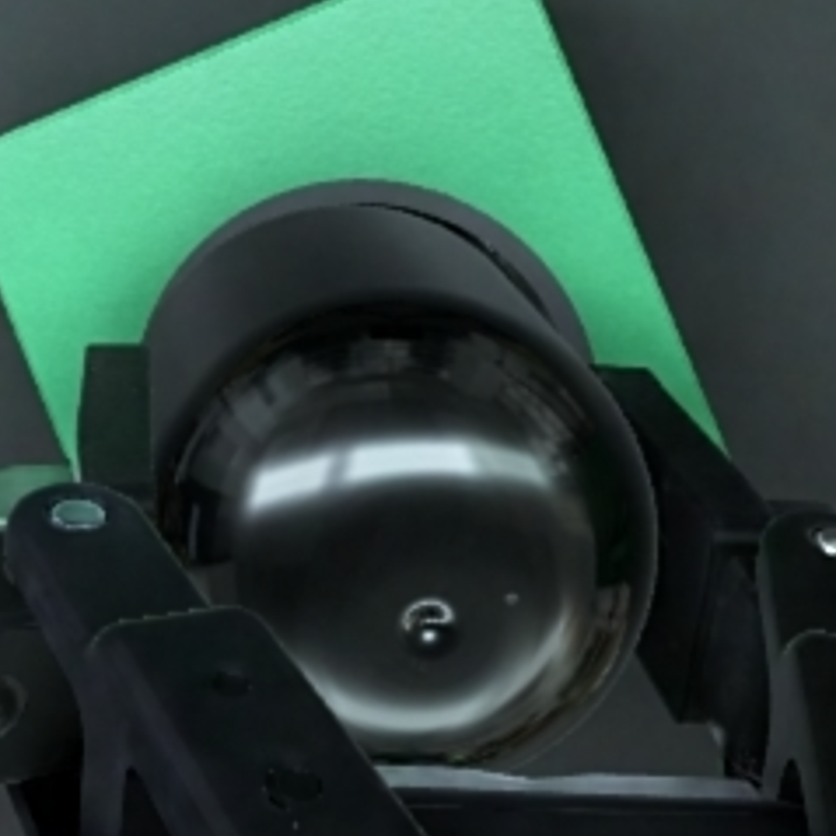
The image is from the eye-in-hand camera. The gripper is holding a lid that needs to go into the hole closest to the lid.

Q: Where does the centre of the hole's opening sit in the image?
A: (361, 408)
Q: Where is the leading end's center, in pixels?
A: (337, 407)
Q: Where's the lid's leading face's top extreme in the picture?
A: (345, 203)
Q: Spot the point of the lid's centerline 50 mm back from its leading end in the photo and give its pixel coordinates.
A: (423, 613)
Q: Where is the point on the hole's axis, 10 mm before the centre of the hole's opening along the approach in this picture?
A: (364, 425)
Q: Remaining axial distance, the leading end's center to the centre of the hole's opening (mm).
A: Hard to tell from nearly end-on: roughly 0 to 14 mm. A side view would help.
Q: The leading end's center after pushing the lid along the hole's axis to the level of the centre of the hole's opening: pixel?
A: (336, 397)
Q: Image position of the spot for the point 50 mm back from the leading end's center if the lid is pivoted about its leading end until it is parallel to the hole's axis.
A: (350, 522)
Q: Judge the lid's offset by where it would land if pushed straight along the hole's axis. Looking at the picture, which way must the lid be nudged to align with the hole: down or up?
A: Down
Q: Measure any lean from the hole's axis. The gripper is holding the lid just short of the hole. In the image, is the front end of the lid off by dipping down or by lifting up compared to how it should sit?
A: up
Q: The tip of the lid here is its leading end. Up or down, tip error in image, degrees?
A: Up 10°
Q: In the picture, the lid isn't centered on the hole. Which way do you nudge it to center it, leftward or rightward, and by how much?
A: Rightward, 3 mm
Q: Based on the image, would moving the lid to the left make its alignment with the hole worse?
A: Yes
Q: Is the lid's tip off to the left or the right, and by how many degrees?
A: The left, 8°
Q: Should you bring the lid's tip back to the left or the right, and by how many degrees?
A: The right, 8°
